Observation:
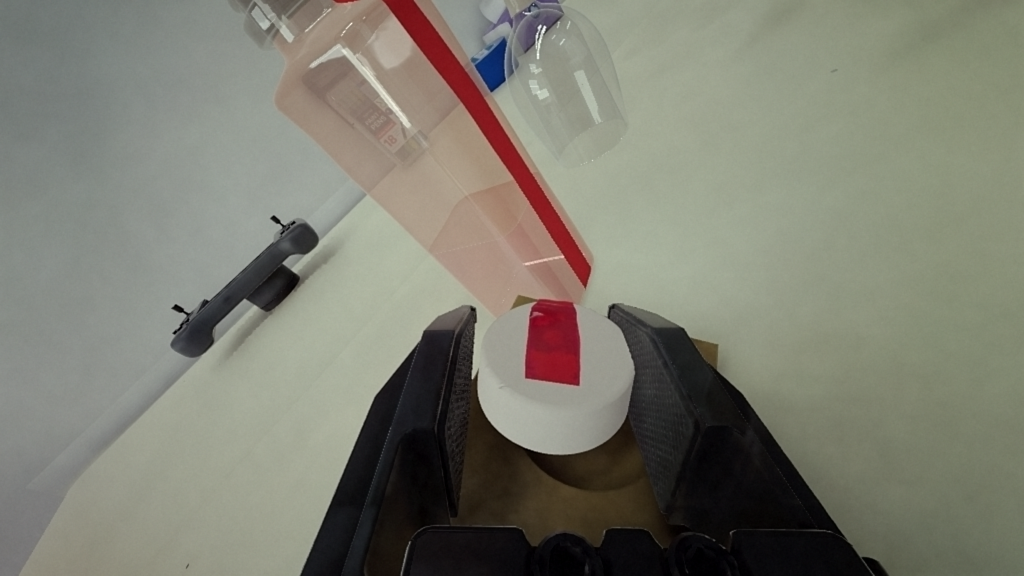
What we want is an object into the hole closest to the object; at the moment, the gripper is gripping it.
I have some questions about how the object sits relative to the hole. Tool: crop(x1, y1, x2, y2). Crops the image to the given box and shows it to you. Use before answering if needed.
crop(380, 200, 720, 540)
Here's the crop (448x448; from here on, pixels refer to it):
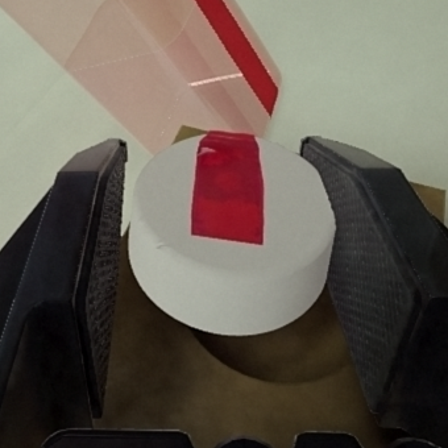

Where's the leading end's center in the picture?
(227,242)

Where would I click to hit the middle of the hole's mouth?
(274,271)

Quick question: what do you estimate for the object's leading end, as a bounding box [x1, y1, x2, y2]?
[129, 176, 327, 335]

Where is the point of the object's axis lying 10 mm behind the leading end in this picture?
(231,208)

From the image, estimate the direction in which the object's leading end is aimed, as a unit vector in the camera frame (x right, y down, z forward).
[-0.01, 0.81, 0.58]

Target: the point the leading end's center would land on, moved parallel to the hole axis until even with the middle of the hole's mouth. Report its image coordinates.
(227,253)

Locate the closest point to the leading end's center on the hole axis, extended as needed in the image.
(276,261)

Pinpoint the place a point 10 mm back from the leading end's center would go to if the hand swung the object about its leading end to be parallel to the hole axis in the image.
(227,216)

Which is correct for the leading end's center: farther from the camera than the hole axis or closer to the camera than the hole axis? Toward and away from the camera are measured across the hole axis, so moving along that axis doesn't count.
farther

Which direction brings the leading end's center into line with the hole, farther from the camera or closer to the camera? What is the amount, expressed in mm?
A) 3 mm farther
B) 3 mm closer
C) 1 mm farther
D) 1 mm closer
B

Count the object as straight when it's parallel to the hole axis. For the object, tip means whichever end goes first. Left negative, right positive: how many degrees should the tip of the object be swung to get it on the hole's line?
4°

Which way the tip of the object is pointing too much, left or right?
It points too much to the left.

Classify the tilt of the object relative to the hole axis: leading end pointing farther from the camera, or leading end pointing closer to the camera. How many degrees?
12 deg closer

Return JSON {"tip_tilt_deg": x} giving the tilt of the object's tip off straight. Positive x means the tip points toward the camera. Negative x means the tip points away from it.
{"tip_tilt_deg": 12}

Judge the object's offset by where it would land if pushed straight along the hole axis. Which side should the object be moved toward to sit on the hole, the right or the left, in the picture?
right

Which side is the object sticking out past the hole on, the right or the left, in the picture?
left
